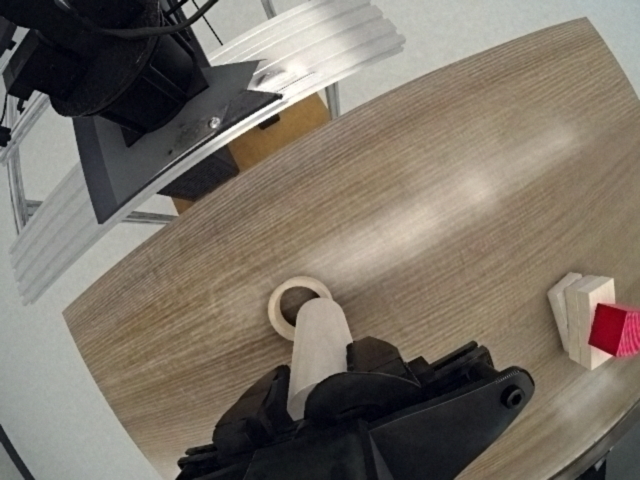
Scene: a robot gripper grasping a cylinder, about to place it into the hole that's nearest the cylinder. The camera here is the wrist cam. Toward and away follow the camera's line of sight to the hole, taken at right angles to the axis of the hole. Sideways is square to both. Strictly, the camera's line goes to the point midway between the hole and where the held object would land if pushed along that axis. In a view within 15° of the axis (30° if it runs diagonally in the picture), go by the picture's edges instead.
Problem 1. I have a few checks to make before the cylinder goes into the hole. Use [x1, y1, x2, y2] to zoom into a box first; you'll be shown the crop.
[250, 240, 430, 420]
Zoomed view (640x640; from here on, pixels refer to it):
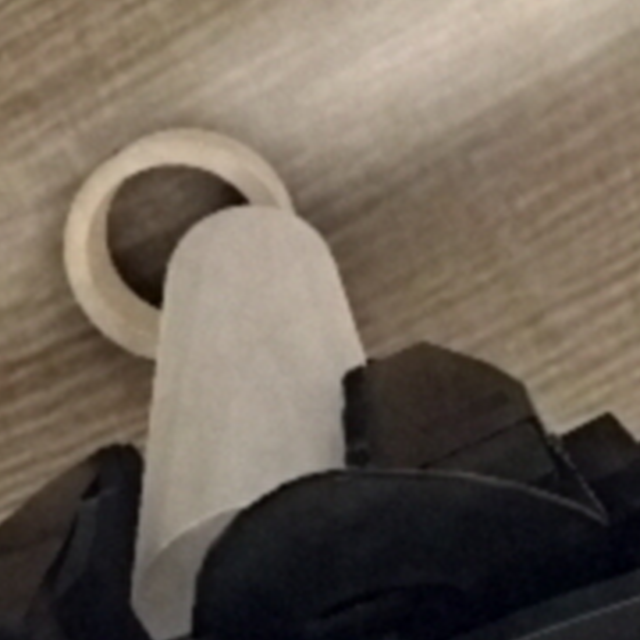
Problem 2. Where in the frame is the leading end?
x=251, y=285
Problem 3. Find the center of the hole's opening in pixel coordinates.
x=176, y=255
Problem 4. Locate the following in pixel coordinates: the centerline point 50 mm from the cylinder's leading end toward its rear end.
x=265, y=421
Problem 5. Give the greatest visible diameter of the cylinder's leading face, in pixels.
171 px
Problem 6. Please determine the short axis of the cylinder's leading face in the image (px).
157 px
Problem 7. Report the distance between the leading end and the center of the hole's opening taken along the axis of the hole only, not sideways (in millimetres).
2.7 mm
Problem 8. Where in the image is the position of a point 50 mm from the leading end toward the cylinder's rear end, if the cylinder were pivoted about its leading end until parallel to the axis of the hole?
x=216, y=390
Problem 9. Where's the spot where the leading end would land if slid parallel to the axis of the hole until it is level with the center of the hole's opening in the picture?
x=252, y=280
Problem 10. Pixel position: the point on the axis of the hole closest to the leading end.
x=173, y=259
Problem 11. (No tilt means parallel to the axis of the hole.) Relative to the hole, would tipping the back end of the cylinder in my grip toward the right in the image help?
No
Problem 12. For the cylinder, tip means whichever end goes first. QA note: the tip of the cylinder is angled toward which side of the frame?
Left
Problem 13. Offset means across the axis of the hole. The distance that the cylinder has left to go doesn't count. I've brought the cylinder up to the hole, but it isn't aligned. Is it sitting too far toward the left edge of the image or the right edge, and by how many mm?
The right edge, 14.0 mm
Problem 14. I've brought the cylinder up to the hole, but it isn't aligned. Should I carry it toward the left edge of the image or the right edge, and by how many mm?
The left edge, 14.0 mm
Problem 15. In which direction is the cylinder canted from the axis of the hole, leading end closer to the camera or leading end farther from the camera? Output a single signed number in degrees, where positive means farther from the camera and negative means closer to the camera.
-2
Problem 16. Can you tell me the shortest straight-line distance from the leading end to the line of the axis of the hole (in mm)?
14.2 mm
